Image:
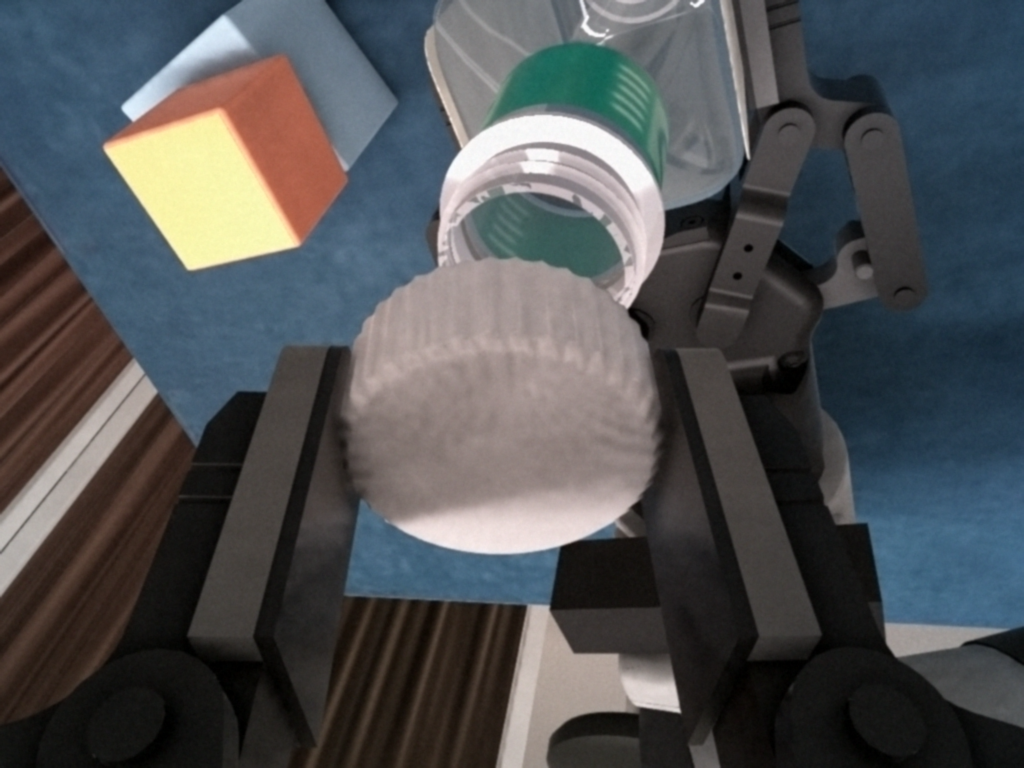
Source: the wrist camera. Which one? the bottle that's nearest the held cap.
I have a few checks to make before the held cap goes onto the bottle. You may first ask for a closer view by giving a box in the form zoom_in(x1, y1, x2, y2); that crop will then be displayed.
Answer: zoom_in(200, 10, 750, 560)
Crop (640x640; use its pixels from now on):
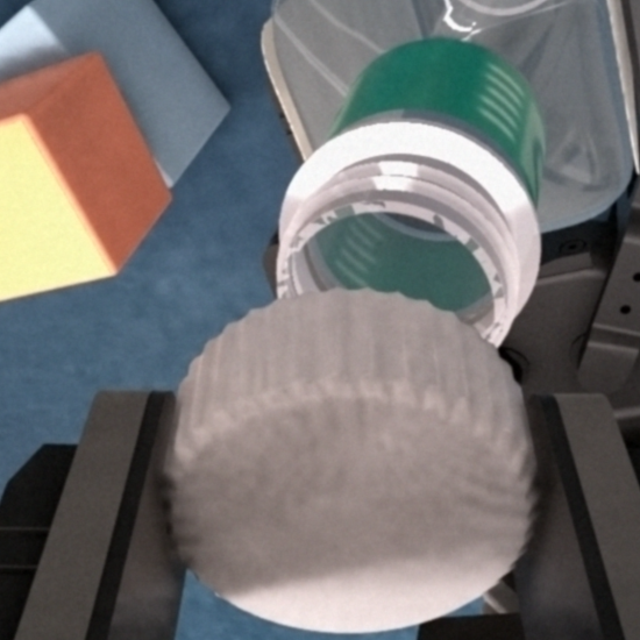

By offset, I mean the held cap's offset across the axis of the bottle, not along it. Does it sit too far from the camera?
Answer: No.

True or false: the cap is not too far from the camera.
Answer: True

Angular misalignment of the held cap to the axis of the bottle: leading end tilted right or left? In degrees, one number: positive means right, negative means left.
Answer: -11.3

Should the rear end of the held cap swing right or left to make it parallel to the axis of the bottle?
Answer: left

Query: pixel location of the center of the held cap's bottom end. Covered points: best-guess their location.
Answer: (350, 431)

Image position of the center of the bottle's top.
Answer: (389, 307)

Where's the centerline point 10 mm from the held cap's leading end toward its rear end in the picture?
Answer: (350, 500)

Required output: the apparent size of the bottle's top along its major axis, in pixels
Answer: 232 px

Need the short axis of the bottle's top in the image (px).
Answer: 191 px

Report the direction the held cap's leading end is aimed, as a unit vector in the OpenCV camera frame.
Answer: [-0.01, -0.68, 0.73]

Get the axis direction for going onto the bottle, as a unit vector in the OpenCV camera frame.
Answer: [0.19, -0.67, 0.72]

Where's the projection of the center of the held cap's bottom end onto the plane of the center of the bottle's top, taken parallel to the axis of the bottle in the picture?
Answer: (391, 291)
